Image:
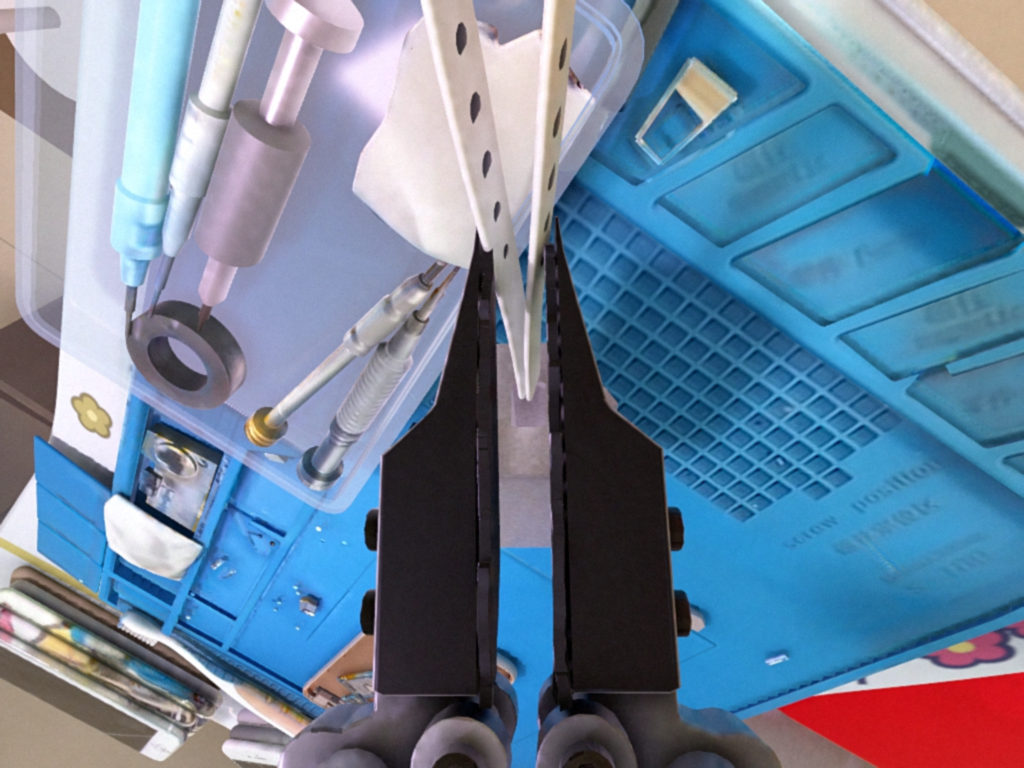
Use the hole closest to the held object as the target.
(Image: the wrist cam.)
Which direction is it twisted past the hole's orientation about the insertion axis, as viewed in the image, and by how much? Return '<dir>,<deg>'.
clockwise,15

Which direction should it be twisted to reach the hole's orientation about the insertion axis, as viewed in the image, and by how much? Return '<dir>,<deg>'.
counterclockwise,15

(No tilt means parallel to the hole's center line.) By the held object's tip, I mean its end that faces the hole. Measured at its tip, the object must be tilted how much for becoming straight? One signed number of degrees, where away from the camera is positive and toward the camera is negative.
-4°

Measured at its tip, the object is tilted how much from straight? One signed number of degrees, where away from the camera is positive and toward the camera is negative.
+4°

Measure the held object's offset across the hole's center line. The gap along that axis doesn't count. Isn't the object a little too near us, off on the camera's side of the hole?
No

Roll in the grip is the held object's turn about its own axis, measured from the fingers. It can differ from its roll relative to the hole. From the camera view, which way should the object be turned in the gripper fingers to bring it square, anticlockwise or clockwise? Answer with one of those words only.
anticlockwise

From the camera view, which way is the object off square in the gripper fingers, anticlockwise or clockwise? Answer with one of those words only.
clockwise

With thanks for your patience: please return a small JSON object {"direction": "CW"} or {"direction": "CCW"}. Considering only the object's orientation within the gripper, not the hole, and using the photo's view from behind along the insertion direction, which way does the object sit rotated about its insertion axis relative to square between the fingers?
{"direction": "CW"}
